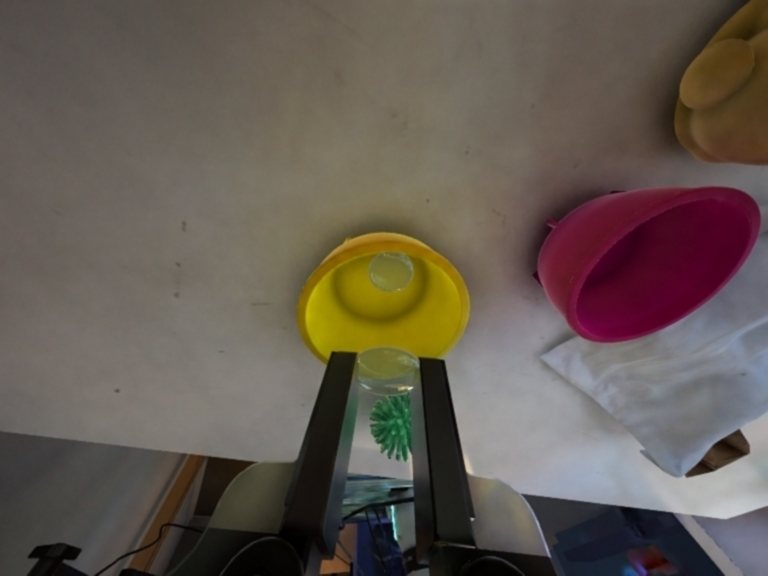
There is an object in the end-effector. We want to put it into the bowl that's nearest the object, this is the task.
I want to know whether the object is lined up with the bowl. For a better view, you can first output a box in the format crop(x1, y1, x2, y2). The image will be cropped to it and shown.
crop(220, 140, 540, 460)
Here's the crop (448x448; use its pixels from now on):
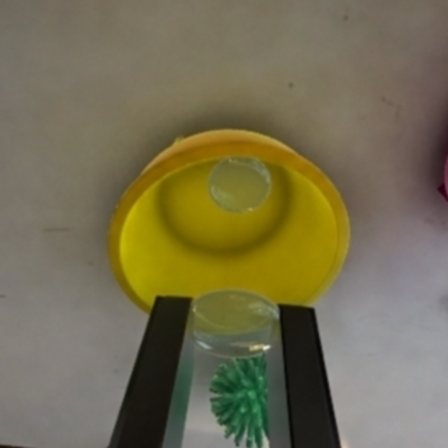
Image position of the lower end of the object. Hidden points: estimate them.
(234, 311)
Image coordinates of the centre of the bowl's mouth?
(231, 257)
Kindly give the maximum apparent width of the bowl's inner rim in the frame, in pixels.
219 px
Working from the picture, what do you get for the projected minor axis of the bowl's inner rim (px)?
170 px
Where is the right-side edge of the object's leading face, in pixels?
(282, 312)
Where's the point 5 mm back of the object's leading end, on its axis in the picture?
(233, 334)
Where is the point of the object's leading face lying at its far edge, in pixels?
(238, 334)
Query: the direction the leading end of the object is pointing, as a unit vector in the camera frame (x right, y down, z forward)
[0.06, -0.66, 0.75]
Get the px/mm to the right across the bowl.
4.0
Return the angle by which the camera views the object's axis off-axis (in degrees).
59 degrees
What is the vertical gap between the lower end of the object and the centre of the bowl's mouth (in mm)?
15.0 mm
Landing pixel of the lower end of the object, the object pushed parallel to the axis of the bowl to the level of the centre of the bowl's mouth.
(229, 264)
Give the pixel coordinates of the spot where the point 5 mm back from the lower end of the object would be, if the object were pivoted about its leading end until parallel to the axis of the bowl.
(236, 331)
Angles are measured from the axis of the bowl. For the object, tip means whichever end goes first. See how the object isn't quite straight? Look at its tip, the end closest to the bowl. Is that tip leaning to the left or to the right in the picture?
Right
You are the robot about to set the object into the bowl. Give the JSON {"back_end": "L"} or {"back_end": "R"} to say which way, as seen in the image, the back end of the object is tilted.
{"back_end": "L"}
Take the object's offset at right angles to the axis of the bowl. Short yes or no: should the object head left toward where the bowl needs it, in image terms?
No
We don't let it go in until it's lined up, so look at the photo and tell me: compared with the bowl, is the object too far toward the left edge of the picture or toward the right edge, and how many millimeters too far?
Toward the left edge, 0.7 mm
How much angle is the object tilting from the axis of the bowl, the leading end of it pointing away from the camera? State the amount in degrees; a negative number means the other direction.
-10
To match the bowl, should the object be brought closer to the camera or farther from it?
Closer
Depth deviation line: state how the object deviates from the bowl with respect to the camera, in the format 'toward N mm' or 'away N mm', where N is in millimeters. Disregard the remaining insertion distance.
away 2.1 mm
